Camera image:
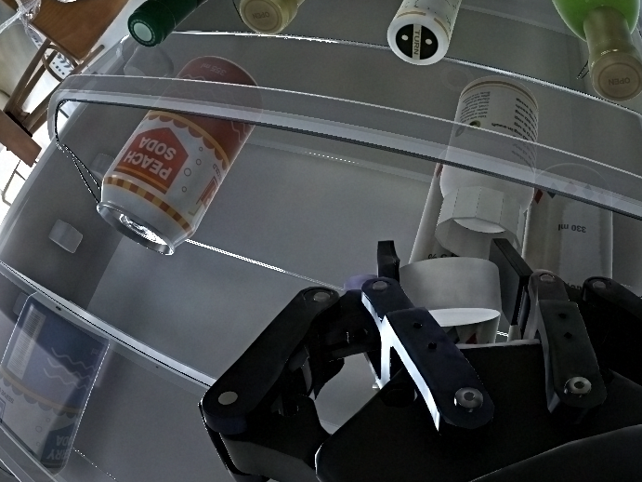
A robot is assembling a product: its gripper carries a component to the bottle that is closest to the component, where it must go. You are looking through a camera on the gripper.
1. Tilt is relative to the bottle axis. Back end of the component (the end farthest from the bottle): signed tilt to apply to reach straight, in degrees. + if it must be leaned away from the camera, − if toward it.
-6°
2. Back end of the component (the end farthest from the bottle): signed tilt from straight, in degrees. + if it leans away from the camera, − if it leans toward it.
6°
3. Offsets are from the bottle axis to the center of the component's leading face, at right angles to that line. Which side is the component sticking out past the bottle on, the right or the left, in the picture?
left
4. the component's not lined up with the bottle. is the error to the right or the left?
to the left
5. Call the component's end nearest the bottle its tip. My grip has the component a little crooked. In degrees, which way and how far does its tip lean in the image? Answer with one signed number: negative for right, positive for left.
17°
